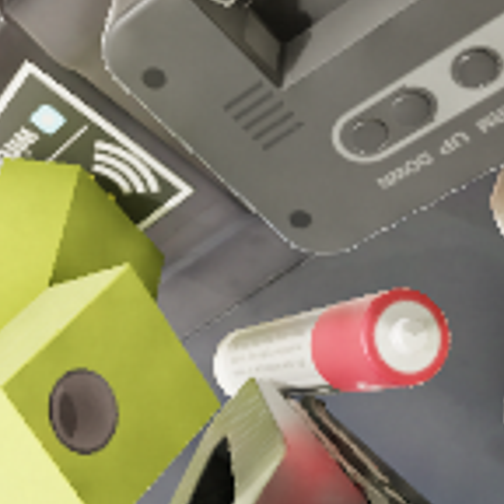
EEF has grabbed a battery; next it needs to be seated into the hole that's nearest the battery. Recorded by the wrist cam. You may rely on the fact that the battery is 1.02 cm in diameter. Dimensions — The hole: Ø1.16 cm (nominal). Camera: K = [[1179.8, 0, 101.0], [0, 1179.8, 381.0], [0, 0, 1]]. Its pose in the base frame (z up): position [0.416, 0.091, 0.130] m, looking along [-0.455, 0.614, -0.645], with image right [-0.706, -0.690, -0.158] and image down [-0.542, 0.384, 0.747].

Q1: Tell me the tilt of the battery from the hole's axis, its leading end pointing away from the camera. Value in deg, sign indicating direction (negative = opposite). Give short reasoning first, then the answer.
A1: If it were straight, the battery would be seen about 44° from end-on
It's seen about 23° from end-on
Its rear end leans 44 - 23 = 21° towards the camera, so its leading end points away from the camera
=> 21
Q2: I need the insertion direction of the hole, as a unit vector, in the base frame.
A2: [0.00, 0.94, -0.34]
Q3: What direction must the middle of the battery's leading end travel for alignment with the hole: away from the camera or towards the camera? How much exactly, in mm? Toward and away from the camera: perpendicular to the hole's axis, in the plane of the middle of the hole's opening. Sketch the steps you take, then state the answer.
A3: Leading end at (247, 366), hole at (84, 411)
Gap along the axis ≈ 27.5 mm
Pushed straight in, it lands at (126, 386)
Its miss has a component of 45.9 px away from the camera
Scale that way ≈ 5.13 px/mm
Offset = 45.9 / 5.13 = 8.9 mm
=> Towards, 8.9 mm
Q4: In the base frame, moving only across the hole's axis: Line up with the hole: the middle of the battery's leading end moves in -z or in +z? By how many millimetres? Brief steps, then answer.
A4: Move down in the image ≈ 2.7 mm, along [-0.64, 0.26, 0.72]
Move away from the camera ≈ -8.9 mm, along [-0.77, -0.22, -0.60]
z: 2.7 × 0.72 + -8.9 × -0.6 = 7.3 mm
=> +z, 7.3 mm
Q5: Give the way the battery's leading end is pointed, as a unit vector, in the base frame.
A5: [-0.28, 0.80, -0.54]
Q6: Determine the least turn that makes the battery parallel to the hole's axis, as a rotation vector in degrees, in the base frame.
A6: [14, -6, -16]
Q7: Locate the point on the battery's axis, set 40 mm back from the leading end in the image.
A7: (392, 339)
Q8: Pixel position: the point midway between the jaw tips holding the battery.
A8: (265, 426)
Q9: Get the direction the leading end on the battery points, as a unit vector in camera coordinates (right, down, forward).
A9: [-0.26, 0.06, 0.96]
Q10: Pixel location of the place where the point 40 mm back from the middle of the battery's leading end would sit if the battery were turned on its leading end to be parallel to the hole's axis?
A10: (496, 323)
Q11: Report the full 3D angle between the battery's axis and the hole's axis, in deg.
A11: 22 degrees
